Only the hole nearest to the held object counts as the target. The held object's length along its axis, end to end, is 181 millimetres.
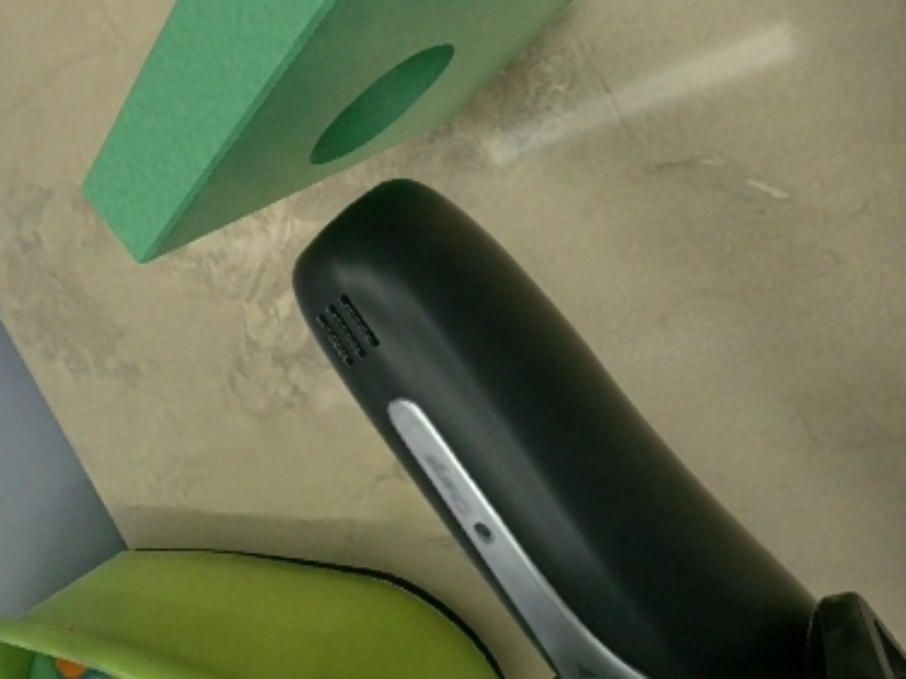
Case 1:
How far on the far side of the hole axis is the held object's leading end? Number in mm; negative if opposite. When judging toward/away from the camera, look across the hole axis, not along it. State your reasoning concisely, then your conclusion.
Leading end at [340, 214], hole at [383, 107]
Gap along the axis ≈ 11.4 mm
Pushed straight in, it lands at [296, 161]
Its miss has a component of 13.9 px towards the camera
Scale that way ≈ 1.35 px/mm
Offset = 13.9 / 1.35 = 10.3 mm
Final answer: -10.3

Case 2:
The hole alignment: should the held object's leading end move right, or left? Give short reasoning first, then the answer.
Leading end at [340, 214], hole at [383, 107]
Gap along the axis ≈ 11.4 mm
Pushed straight in, it lands at [296, 161]
Its miss has a component of 101.0 px left
Scale that way ≈ 5.77 px/mm
Offset = 101.0 / 5.77 = 17.5 mm
Final answer: Right

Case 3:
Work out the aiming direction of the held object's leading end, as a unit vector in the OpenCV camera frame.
[-0.66, -0.75, 0.05]

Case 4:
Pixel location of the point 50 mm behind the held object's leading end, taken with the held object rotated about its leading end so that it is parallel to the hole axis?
[539, 458]
